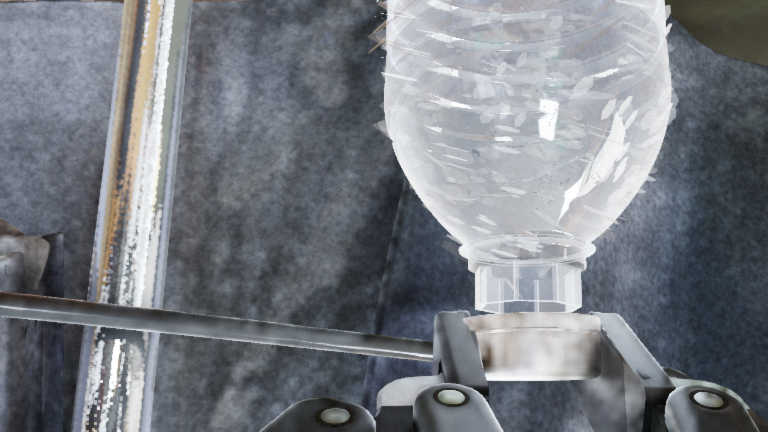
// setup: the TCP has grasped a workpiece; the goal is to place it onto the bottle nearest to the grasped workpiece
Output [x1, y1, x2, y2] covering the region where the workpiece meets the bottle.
[440, 242, 630, 432]
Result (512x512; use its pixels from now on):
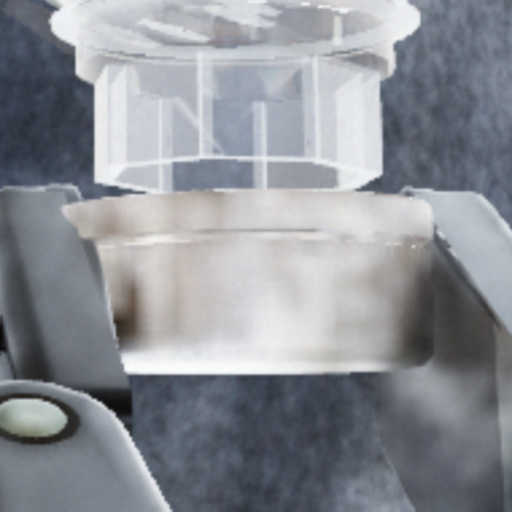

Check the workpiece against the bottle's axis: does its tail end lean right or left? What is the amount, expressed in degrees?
1° right

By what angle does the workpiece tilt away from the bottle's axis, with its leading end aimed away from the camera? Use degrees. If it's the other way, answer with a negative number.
-2

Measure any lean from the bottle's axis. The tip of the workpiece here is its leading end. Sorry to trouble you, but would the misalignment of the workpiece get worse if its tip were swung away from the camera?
No

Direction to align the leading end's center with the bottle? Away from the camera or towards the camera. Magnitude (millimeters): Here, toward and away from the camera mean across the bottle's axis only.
7 mm away

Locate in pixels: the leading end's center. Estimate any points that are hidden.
x=239, y=209

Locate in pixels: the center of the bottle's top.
x=235, y=177

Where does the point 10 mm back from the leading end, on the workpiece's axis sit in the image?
x=245, y=342

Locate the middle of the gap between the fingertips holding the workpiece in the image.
x=223, y=302

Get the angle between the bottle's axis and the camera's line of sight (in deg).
82

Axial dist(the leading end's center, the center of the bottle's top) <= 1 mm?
No

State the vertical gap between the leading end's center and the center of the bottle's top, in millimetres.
4

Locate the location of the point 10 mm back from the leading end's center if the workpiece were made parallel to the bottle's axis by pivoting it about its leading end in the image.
x=242, y=342

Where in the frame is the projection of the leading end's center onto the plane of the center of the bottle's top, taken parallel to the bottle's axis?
x=238, y=164

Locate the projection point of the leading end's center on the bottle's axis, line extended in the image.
x=236, y=221
